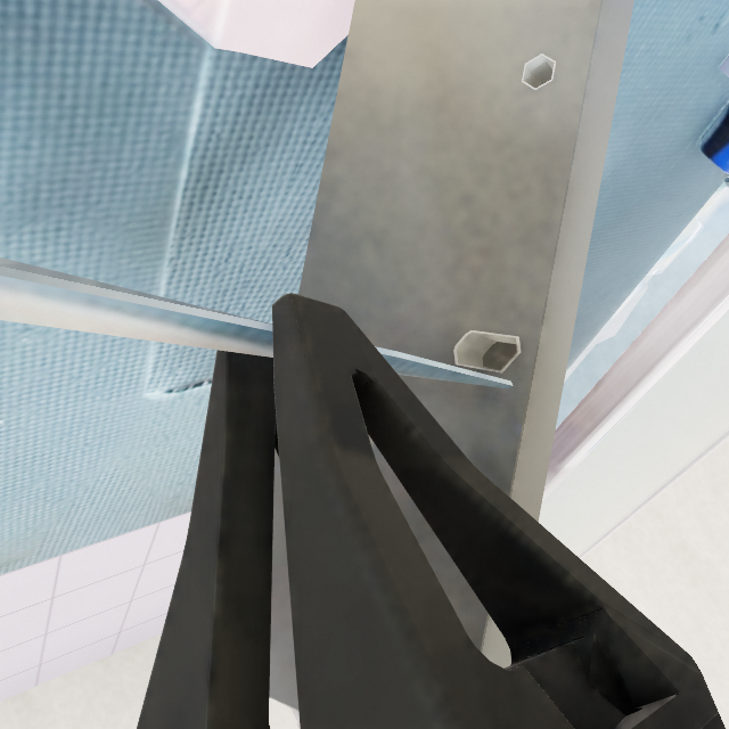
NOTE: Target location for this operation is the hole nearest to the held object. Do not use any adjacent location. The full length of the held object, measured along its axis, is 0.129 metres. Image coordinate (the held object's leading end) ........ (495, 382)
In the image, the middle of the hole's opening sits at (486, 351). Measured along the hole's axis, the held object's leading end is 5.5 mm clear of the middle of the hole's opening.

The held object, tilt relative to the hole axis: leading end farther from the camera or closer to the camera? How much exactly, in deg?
4 deg closer
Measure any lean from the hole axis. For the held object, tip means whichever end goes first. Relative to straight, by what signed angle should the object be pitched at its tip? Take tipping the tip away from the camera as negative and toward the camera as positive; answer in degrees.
-4°
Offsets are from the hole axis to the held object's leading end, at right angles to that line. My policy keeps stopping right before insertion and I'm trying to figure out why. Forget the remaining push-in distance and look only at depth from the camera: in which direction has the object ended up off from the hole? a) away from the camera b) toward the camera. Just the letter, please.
b
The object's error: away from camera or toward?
Toward the camera.
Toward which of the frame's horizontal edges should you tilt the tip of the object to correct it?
Toward the bottom edge
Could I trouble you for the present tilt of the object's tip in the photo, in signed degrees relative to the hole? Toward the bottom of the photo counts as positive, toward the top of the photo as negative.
-2°
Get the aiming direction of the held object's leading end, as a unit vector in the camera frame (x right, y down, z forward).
[0.58, 0.11, 0.80]
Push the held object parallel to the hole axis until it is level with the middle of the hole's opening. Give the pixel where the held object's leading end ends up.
(504, 384)
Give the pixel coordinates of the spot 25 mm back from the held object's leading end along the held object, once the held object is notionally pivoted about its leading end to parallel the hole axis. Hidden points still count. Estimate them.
(448, 370)
